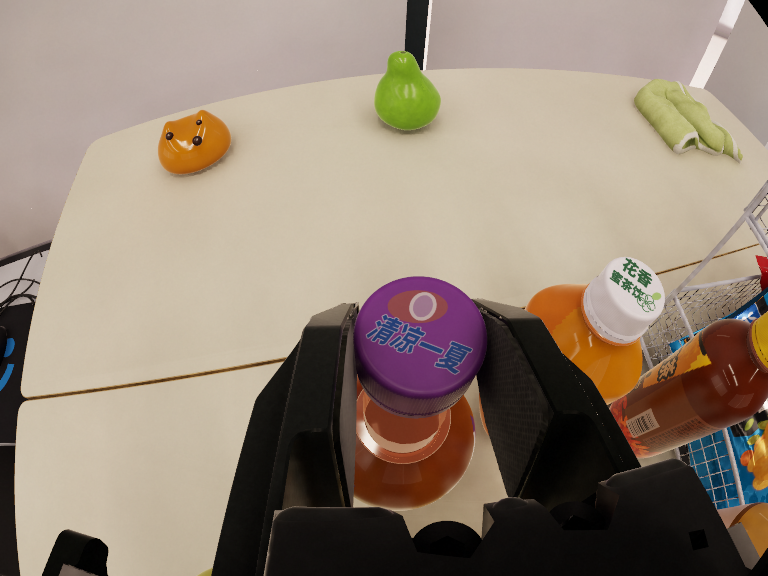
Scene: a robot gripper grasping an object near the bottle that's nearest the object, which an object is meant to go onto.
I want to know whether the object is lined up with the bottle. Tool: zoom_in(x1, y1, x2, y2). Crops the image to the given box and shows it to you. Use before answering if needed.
zoom_in(310, 240, 560, 490)
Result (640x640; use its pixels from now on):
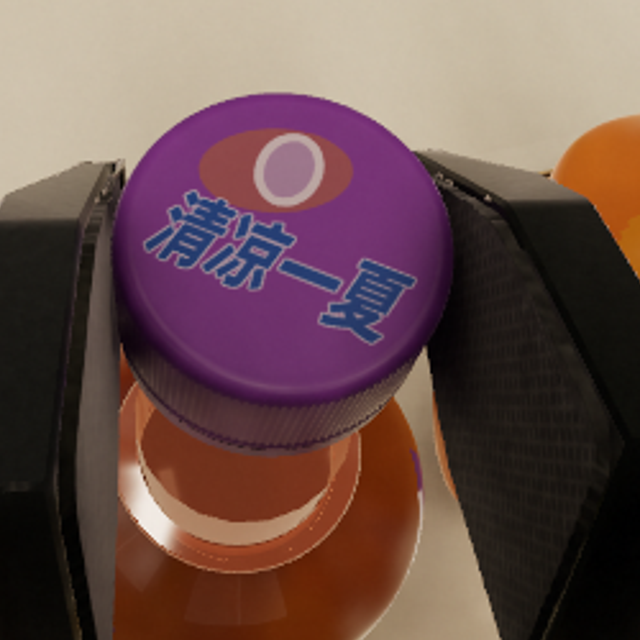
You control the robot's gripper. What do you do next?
Move the object 0.006 m to the near side. Then slide it straight on.
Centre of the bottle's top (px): [244, 415]
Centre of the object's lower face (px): [268, 312]
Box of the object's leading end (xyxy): [118, 181, 415, 456]
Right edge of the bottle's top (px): [352, 434]
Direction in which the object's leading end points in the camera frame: [-0.01, 0.53, 0.85]
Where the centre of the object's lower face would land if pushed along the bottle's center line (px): [257, 364]
